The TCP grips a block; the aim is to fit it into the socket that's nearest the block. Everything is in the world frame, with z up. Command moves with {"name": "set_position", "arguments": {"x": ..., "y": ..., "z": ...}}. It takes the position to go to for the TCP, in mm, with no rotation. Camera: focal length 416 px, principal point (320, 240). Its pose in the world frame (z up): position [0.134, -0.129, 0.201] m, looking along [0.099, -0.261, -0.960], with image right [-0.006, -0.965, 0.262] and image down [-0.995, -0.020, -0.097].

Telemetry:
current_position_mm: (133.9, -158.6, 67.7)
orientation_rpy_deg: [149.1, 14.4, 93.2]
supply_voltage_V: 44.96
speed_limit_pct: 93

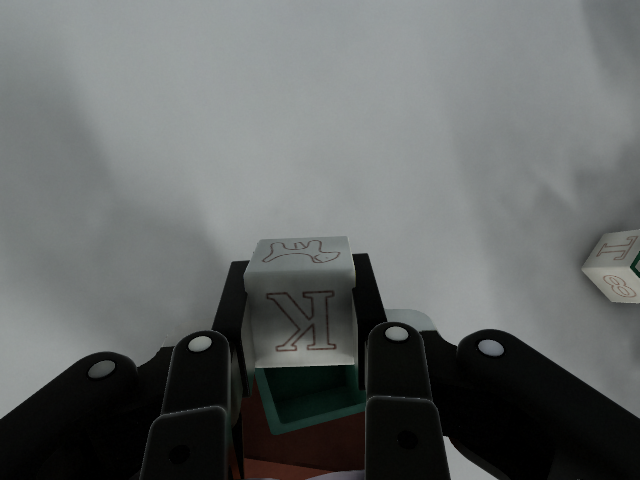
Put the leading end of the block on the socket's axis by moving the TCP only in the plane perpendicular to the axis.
{"name": "set_position", "arguments": {"x": 133.0, "y": -160.5, "z": 70.5}}
